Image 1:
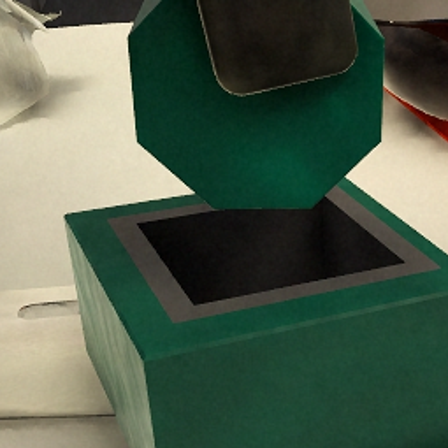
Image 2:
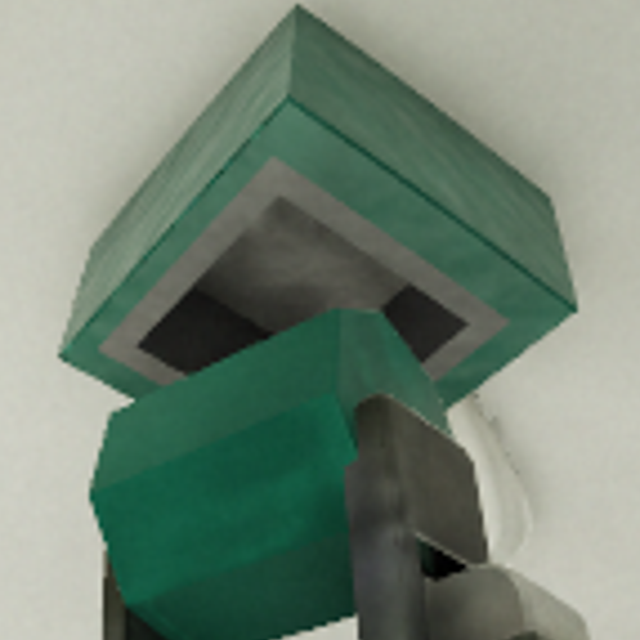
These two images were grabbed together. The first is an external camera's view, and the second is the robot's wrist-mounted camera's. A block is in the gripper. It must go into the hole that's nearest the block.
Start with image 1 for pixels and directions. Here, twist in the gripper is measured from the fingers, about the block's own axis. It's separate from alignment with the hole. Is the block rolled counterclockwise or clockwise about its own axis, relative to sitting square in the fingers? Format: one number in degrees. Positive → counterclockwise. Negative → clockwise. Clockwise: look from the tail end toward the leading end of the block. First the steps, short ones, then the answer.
Across its leading end, its midline runs from (207, 170) to (313, 169)
Square in the fingers, that would run from (208, 172) to (312, 167)
So it's rolled about 7° clockwise
=> -7
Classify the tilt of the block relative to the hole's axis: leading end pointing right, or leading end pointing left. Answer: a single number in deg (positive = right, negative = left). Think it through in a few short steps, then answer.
Leading end at (261, 170)
10 mm back along its center line: (259, 116)
If it were straight, that would be at (257, 116)
The difference has a component of 2.0 px right
At about 5.64 px/mm, that's 2.0 / 5.64 = 0.4 mm
Its tail end leans asin(0.4 / 10) = 2° that way, so its leading end points left
=> -2
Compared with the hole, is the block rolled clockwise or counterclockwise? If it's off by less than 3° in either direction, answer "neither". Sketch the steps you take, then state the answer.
Across its leading end, its midline runs from (207, 170) to (313, 169)
Matched to the hole, that would run from (210, 176) to (309, 164)
So it's rolled about 19° clockwise
=> clockwise
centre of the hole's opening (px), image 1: (265, 242)
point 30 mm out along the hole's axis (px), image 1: (254, 84)
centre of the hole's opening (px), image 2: (299, 335)
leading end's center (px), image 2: (297, 395)
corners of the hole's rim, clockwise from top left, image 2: (278, 194), (469, 324), (315, 448), (135, 346)
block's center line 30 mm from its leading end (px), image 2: (283, 545)
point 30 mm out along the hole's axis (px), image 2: (290, 471)
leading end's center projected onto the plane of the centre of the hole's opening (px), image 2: (301, 333)
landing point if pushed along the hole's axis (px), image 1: (266, 243)
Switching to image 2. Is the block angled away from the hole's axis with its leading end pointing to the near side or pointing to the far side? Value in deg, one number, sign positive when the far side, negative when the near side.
+2
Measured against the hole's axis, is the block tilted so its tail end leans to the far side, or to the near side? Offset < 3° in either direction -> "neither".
neither
